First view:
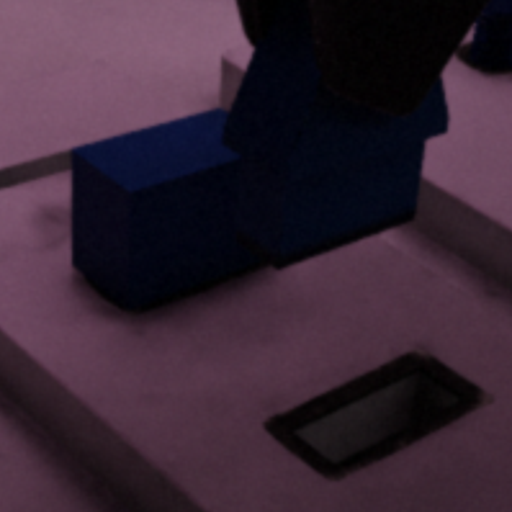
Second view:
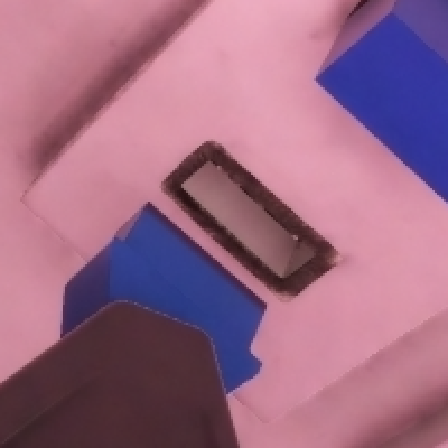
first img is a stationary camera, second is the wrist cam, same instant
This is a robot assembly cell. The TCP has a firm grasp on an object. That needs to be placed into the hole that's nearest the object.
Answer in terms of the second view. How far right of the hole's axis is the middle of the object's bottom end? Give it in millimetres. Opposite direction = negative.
-3.3
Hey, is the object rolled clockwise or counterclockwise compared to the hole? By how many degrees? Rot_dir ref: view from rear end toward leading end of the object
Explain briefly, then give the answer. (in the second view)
Across its leading end, its midline runs from (132, 215) to (250, 318)
Matched to the hole, that would run from (133, 215) to (249, 319)
So it's rolled about 1° counterclockwise
Answer: 1 degree counterclockwise
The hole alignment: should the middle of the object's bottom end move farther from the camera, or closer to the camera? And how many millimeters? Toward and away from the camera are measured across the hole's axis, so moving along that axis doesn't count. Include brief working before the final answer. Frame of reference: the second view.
The second view: leading end at (191, 267), hole at (247, 221)
The first view: leading end at (328, 230), hole at (379, 412)
Let g be the gap along the axis, d the offset away from the second view's camera, and s the offset to the right in the second view
s ≈ -3.3 mm
In the second view it looks 7.8 mm out along the axis: 0.59 g + 0.81 d + 0.01 s = 7.8
In the first view it looks 17.5 mm out along the axis: 0.79 g - 0.27 d + 0.55 s = 17.5
Solving: g = 22.2 mm, d = -6.5 mm
Answer: 6.5 mm farther
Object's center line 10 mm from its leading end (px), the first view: (337, 141)
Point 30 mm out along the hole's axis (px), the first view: (409, 170)
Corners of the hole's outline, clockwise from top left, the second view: (177, 188), (211, 157), (318, 256), (282, 283)
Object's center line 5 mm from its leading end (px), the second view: (179, 292)
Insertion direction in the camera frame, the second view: [0.40, -0.45, 0.80]
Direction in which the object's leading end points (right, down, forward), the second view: [0.38, -0.47, 0.80]
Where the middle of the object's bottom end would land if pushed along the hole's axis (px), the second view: (243, 174)
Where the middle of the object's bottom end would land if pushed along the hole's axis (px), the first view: (311, 405)
